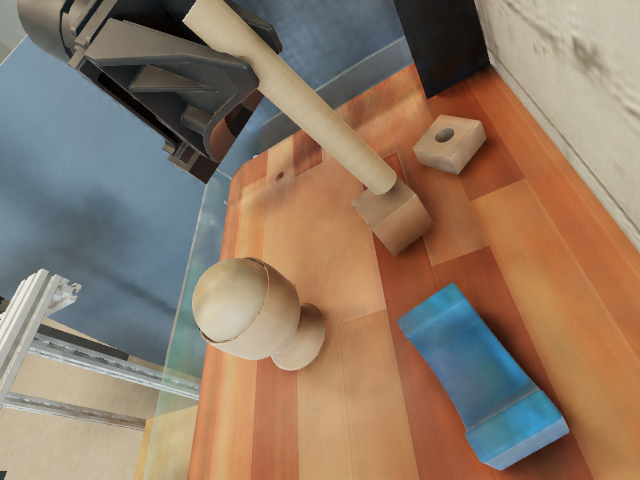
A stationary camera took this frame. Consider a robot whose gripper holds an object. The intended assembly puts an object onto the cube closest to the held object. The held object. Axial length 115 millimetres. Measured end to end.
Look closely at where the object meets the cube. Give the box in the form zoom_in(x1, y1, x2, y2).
zoom_in(300, 70, 500, 270)
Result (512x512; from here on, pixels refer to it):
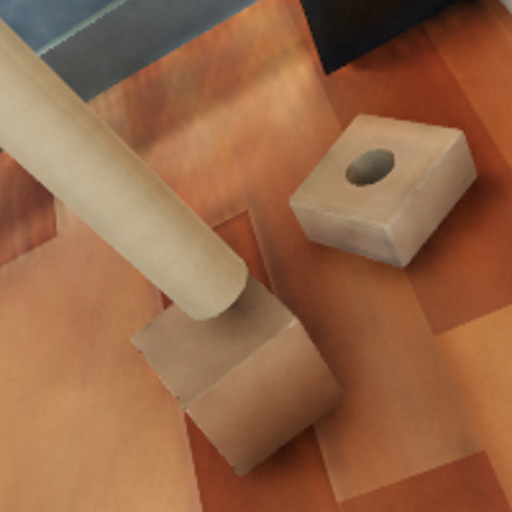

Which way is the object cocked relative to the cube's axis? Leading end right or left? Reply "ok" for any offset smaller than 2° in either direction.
right

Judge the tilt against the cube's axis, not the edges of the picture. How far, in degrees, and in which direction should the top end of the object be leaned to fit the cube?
9° to the right

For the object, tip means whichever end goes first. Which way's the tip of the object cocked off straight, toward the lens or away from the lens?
Toward

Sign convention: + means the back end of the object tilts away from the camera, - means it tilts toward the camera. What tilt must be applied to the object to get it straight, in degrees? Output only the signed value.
-6

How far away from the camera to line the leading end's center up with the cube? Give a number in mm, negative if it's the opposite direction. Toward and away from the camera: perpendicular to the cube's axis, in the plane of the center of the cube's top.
-0.1

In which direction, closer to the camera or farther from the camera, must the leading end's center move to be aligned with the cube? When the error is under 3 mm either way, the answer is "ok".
ok

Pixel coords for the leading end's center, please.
[216, 289]

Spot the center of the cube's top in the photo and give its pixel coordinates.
[208, 328]

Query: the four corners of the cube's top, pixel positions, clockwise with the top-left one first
[128, 337], [230, 254], [299, 318], [184, 409]

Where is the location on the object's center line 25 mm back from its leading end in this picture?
[141, 215]

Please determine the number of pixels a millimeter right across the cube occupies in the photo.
4.8

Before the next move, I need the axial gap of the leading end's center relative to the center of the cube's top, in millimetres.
7.9

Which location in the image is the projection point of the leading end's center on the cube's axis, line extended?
[192, 306]

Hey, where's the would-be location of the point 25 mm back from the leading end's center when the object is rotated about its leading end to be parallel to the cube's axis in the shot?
[161, 207]

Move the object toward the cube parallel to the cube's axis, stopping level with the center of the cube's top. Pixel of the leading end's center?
[232, 312]

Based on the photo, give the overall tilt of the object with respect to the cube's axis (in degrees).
11
